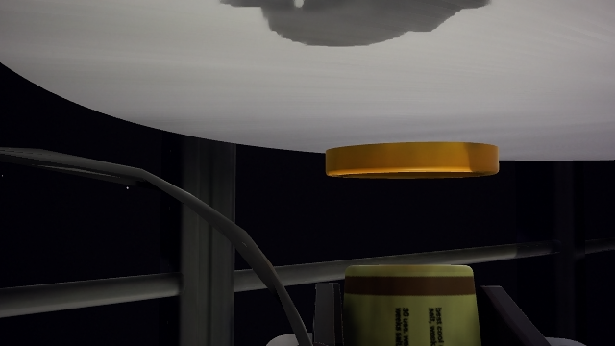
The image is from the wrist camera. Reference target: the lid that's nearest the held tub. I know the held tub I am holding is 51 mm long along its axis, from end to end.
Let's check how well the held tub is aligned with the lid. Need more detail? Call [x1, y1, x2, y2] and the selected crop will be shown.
[290, 106, 530, 346]
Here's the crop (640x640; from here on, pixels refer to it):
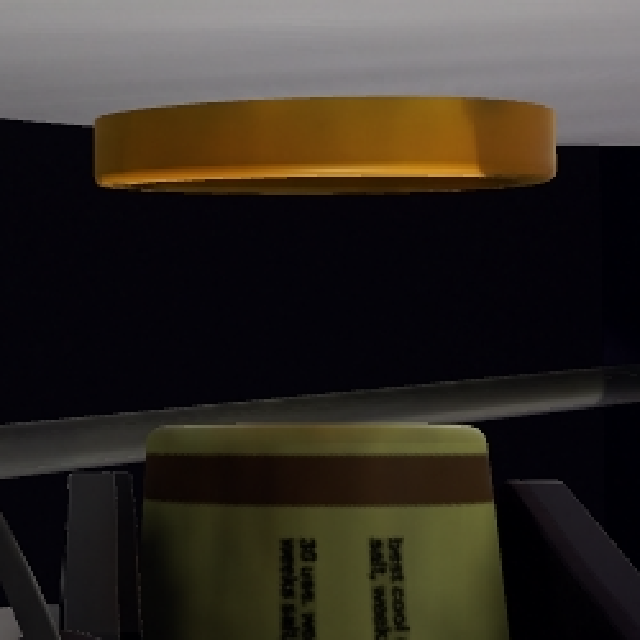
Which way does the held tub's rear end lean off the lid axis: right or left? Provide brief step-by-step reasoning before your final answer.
Leading end at (312, 425)
20 mm back along its center line: (319, 608)
If it were straight, that would be at (313, 604)
The difference has a component of 5.7 px right
At about 9.13 px/mm, that's 5.7 / 9.13 = 0.6 mm
Its rear end leans asin(0.6 / 20) = 2° that way, so its leading end points left
=> right
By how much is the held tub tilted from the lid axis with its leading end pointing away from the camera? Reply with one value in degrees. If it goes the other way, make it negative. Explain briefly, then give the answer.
If it were straight, the held tub would be seen about 97° from end-on
It's seen about 89° from end-on
Its rear end leans 97 - 89 = 8° closer to the camera, so its leading end points farther from the camera
=> 8
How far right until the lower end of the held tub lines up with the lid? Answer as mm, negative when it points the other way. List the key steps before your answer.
Leading end at (312, 425), lid at (318, 184)
Gap along the axis ≈ 27.2 mm
Pushed straight in, it lands at (311, 184)
Its miss has a component of 7.2 px left
Scale that way ≈ 8.98 px/mm
Offset = 7.2 / 8.98 = 0.8 mm
=> 0.8
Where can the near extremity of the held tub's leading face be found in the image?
(311, 423)
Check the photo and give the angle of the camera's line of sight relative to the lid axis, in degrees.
87 degrees
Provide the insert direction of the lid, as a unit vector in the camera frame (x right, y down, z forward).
[0.00, -1.00, 0.05]
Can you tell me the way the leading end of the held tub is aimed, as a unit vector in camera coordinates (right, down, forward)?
[0.00, -0.98, 0.18]
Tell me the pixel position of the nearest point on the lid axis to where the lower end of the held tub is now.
(319, 427)
